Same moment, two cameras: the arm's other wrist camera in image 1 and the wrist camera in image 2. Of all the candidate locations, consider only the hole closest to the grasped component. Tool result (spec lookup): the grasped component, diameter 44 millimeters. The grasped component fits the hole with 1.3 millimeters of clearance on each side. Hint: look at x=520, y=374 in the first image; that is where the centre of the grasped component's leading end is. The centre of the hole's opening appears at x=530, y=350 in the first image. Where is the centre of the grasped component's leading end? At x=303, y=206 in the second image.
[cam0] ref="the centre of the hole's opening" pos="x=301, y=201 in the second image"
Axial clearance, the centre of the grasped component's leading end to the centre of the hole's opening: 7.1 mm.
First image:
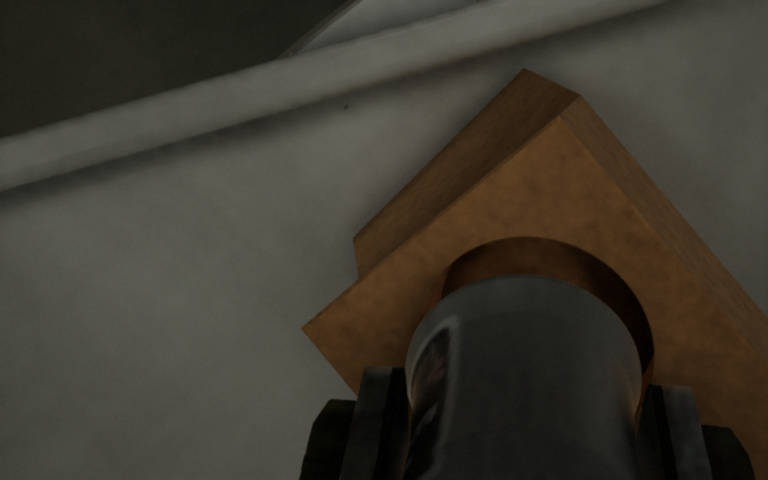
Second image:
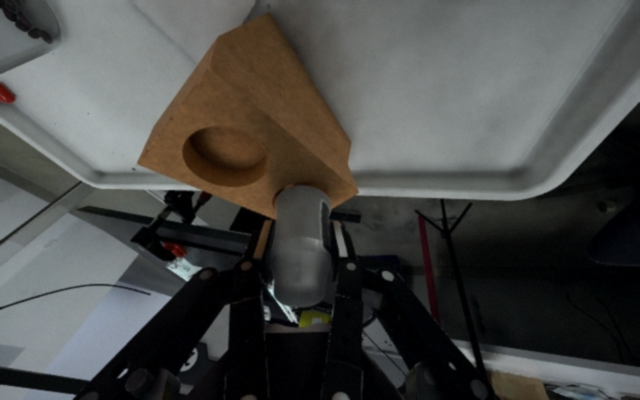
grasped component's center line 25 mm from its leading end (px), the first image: x=520, y=458
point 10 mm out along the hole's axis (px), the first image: x=521, y=370
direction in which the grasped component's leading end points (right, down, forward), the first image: [0.14, -0.41, 0.90]
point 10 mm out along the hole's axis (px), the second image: x=303, y=211
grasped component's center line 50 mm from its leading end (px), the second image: x=300, y=264
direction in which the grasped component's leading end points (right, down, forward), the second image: [-0.03, -0.69, 0.72]
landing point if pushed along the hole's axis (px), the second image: x=302, y=199
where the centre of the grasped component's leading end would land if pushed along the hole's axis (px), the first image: x=527, y=360

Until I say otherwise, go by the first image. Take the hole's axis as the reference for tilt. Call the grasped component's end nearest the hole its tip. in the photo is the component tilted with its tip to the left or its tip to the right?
left

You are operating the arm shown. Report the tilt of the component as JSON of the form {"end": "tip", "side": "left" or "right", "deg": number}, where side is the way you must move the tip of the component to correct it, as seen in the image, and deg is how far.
{"end": "tip", "side": "right", "deg": 12.8}

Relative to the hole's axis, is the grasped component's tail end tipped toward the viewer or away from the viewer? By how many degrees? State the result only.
away, 5.0 degrees

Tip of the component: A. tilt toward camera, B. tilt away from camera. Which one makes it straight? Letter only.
B

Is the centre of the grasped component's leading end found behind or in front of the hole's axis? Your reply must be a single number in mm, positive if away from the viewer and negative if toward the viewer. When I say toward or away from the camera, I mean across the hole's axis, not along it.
2.3

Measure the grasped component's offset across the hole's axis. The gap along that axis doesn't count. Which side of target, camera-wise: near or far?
Far.
